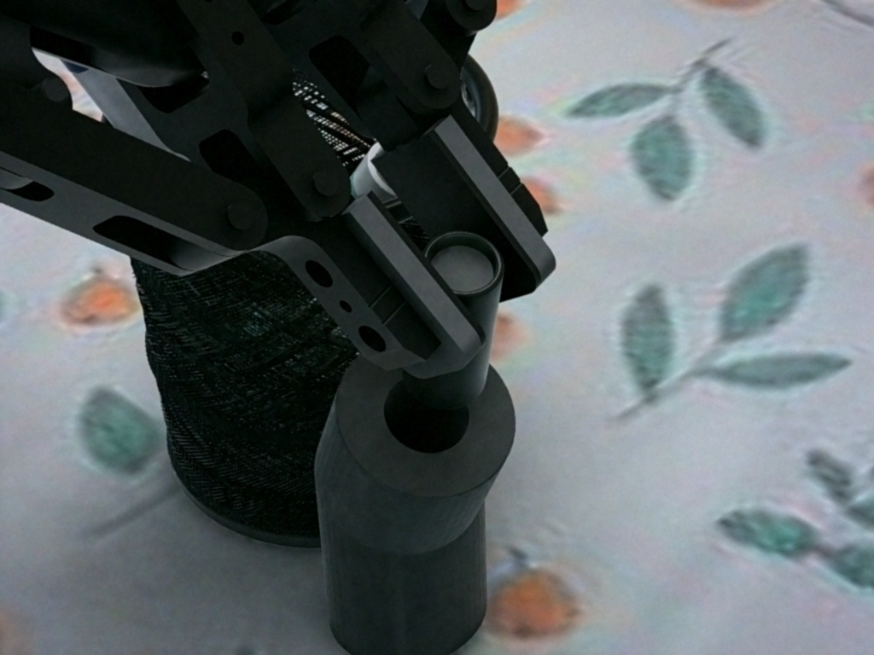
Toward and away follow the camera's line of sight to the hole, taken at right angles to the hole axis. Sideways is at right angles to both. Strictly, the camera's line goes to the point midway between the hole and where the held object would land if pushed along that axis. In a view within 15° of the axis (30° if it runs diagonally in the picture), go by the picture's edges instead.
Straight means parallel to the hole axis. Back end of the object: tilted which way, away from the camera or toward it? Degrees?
Away from the camera, 3°
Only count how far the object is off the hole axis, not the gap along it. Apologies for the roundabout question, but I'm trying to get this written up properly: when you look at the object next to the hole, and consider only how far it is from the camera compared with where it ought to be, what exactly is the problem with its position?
It's too far from the camera
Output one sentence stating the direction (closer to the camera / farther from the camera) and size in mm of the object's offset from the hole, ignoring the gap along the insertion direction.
The object is 5 mm farther from the camera.
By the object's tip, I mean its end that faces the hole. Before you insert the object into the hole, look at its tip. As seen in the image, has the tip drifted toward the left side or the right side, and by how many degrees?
The right side, 8 degrees
